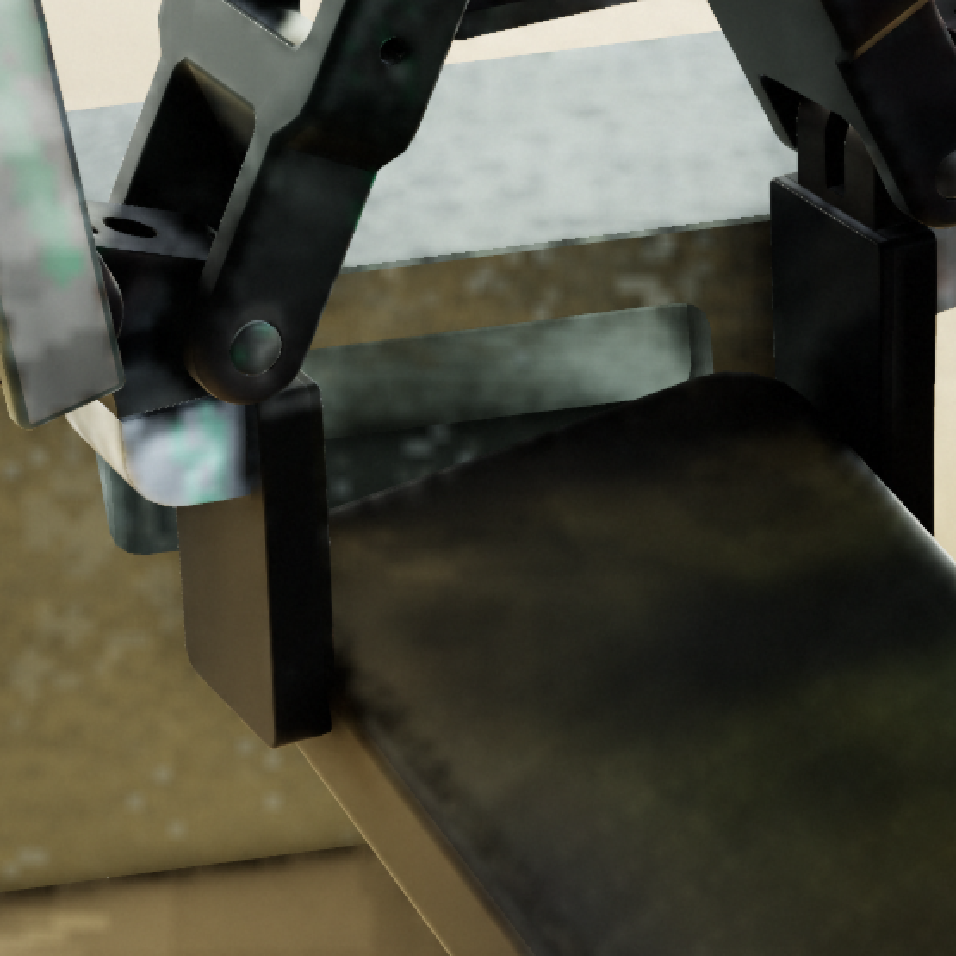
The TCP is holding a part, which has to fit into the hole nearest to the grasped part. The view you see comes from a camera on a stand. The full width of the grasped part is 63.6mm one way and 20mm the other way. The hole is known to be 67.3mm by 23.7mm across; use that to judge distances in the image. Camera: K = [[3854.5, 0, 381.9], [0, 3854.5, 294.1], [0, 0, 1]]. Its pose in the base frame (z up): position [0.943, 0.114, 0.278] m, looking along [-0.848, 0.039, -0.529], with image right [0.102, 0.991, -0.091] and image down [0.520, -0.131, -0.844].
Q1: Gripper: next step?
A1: Tilt the part's rear end 19° to the left and 7° nearer to the camera, pivoting on its leading end. Move the part 8 mm to the left and 2 mm nearer to the camera. Then guide it straight in.

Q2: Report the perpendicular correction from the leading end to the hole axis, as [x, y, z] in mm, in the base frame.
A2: [0.0, -8.6, 0.9]

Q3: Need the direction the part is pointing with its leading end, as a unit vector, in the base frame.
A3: [-0.94, -0.34, 0.09]

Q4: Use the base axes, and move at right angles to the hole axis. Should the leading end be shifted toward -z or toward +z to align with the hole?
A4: +z

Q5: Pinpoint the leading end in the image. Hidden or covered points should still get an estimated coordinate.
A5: (505, 507)

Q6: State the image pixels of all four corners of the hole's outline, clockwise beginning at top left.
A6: (83, 377), (712, 298), (720, 480), (110, 559)

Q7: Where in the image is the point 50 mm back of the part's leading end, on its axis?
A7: (748, 801)

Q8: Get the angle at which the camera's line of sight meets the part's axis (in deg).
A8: 46°

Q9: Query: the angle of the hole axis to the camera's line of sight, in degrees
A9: 34°

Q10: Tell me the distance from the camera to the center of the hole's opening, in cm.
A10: 41.6 cm

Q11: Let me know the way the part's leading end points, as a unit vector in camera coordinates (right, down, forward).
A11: [-0.44, -0.52, 0.73]

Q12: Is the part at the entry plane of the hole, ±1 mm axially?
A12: No

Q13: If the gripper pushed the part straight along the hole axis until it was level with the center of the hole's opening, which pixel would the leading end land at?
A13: (487, 426)

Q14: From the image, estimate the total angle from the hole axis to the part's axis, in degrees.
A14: 20°
